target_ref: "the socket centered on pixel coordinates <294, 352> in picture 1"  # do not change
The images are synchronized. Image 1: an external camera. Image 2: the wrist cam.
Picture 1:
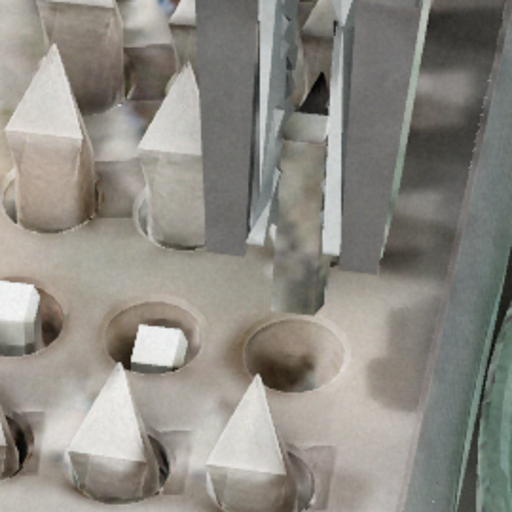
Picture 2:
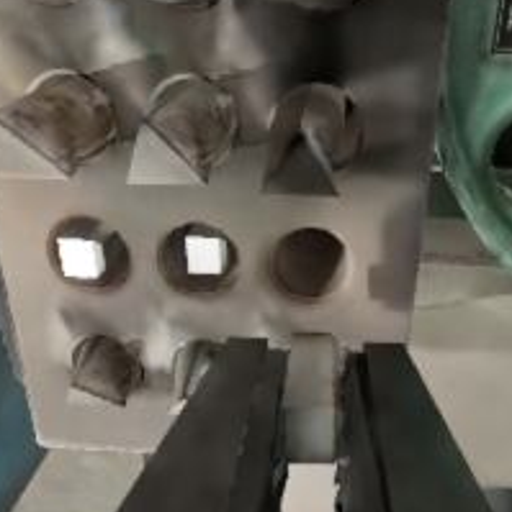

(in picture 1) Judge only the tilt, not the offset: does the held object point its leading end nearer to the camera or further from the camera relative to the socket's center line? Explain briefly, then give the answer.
If it were straight, the held object would be seen about 43° from end-on
It's seen about 55° from end-on
Its rear end leans 55 - 43 = 12° further from the camera, so its leading end points nearer to the camera
So: Nearer
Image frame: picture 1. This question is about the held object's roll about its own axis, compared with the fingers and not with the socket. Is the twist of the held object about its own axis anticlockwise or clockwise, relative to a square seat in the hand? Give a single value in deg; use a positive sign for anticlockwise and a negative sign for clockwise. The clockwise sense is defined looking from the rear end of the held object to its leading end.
2
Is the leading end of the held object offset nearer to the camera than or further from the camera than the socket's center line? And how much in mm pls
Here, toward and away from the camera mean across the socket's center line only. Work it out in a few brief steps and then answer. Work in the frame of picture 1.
Picture 1: leading end at x=299, y=299, socket at x=294, y=352
Picture 2: leading end at x=315, y=353, socket at x=310, y=265
Let g be the gap along the axis, d the offset away from picture 1's camera, and s the offset to the right in picture 1
s ≈ 0.6 mm
In picture 1 it looks 6.1 mm out along the axis: 0.67 g + 0.74 d = 6.1
In picture 2 it looks 11.6 mm out along the axis: 0.41 g - 0.88 d - 0.22 s = 11.6
Solving: g = 15.7 mm, d = -6.0 mm
So: 6.0 mm nearer
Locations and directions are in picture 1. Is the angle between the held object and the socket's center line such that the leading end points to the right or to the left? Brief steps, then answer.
Leading end at x=299, y=299
20 mm back along its center line: x=309, y=154
If it were straight, that would be at x=299, y=178
The difference has a component of 9.9 px to the right
At about 8.92 px/mm, that's 9.9 / 8.92 = 1.1 mm
Its rear end leans asin(1.1 / 20) = 3° that way, so its leading end points to the left
So: Left
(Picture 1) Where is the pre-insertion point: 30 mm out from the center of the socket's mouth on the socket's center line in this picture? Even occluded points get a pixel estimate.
x=294, y=176
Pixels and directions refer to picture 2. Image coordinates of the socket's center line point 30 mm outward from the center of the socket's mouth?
x=296, y=378
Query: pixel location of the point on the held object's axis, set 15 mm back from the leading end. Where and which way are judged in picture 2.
x=313, y=399
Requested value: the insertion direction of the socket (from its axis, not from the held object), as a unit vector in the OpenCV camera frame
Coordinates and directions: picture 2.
[0.05, -0.46, 0.89]
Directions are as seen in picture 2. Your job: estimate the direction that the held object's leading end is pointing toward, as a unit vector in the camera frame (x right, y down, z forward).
[0.02, -0.26, 0.97]
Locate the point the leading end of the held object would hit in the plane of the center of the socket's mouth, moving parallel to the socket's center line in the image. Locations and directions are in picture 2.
x=319, y=299
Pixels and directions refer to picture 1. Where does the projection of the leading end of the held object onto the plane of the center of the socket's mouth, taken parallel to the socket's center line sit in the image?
x=299, y=389
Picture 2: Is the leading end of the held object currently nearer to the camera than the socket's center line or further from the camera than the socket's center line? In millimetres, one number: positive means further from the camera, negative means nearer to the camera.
5.7
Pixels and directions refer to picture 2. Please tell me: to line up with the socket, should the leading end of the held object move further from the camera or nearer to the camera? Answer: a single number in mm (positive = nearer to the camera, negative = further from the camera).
5.7
